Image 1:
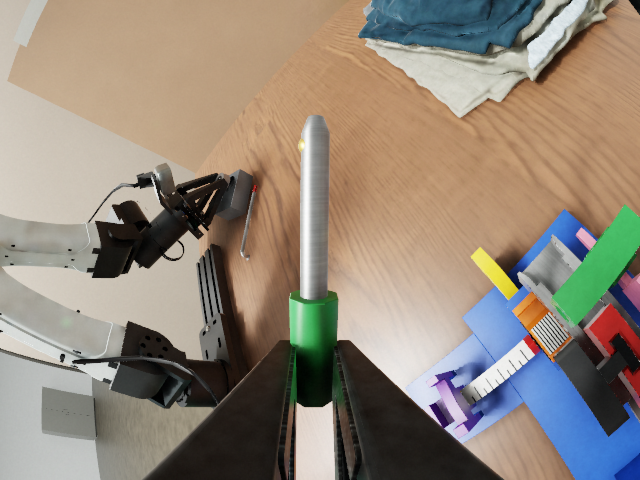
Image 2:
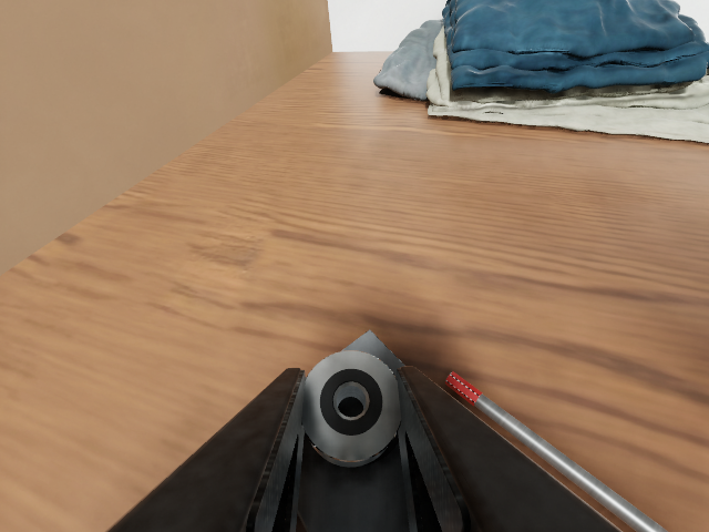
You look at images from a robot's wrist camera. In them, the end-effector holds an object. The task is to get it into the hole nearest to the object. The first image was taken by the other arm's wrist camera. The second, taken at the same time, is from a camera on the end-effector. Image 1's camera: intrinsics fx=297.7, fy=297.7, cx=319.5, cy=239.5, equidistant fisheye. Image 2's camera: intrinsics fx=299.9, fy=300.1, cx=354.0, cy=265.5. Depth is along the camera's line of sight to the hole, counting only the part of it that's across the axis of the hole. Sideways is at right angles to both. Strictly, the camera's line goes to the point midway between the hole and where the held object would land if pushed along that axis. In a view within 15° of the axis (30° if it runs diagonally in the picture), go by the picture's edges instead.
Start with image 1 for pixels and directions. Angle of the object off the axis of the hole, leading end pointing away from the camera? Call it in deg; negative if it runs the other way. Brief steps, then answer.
If it were straight, the object would be seen about 67° from end-on
It's seen about 62° from end-on
Its back end leans 67 - 62 = 5° toward the camera, so its leading end points away from the camera
=> +5
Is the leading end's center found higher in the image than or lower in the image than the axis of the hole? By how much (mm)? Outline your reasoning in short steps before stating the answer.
Leading end at [225, 182], hole at [229, 183]
Gap along the axis ≈ 6.5 mm
Pushed straight in, it lands at [228, 184]
Its miss has a component of 0.9 px down in the image
Scale that way ≈ 0.56 px/mm
Offset = 0.9 / 0.56 = 1.6 mm
=> Lower, 1.6 mm
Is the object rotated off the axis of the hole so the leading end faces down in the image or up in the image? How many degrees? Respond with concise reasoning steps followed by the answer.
Leading end at [225, 182]
10 mm back along its center line: [220, 181]
If it were straight, that would be at [220, 180]
The difference has a component of 0.6 px down in the image
At about 0.57 px/mm, that's 0.6 / 0.57 = 1.1 mm
Its back end leans asin(1.1 / 10) = 6° that way, so its leading end points up in the image
=> Up, 6 degrees
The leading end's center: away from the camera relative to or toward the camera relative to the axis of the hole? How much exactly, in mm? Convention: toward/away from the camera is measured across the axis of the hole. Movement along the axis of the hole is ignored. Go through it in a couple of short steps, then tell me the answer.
Image 1: leading end at [225, 182], hole at [229, 183]
Image 2: leading end at [350, 411], hole at [359, 411]
Let g be the gap along the axis, d the offset away from image 1's camera, and s the offset downward in image 1
s ≈ 1.7 mm
In image 1 it looks 7.0 mm out along the axis: 0.92 g + 0.4 d = 7.0
In image 2 it looks -2.9 mm across the axis (right is positive): -1.0 d - 0.04 s = -2.9
Solving: g = 6.4 mm, d = 2.8 mm
=> Away, 2.8 mm
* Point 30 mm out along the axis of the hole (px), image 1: [215, 176]
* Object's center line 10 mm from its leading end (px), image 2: [351, 403]
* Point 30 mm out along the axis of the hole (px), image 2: [352, 374]
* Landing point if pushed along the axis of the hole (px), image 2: [352, 418]
